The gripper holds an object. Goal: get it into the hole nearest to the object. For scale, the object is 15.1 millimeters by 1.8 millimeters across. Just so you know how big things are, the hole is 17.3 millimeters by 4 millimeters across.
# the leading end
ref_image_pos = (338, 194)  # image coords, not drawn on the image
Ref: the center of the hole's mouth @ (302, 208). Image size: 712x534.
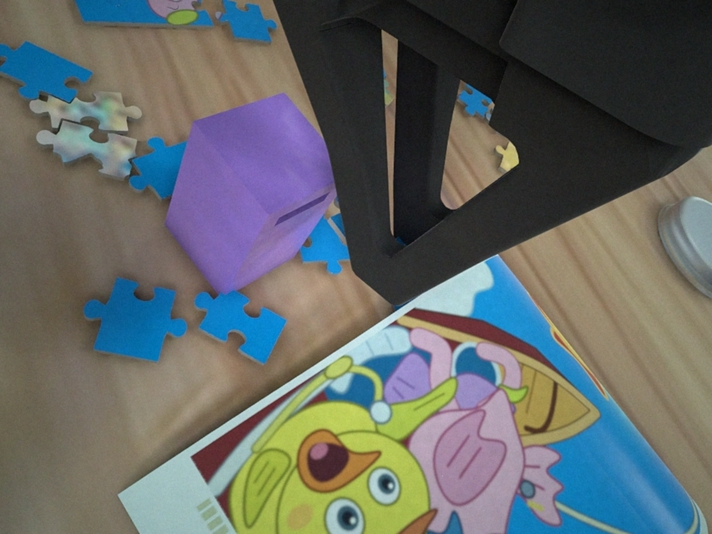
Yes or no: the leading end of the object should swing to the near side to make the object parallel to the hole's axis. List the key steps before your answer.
Leading end at (338, 194)
10 mm back along its center line: (362, 225)
If it were straight, that would be at (363, 224)
The difference has a component of 0.4 px to the near side
At about 0.72 px/mm, that's 0.4 / 0.72 = 0.6 mm
Its back end leans asin(0.6 / 10) = 3° that way, so its leading end points to the far side
Answer: yes
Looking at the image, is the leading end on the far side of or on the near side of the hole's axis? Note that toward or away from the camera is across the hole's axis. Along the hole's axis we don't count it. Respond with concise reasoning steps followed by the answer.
Leading end at (338, 194), hole at (302, 208)
Gap along the axis ≈ 2.0 mm
Pushed straight in, it lands at (333, 188)
Its miss has a component of 4.2 px to the far side
Scale that way ≈ 1.07 px/mm
Offset = 4.2 / 1.07 = 3.9 mm
Answer: far side
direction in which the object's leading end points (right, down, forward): [-0.59, -0.79, 0.17]
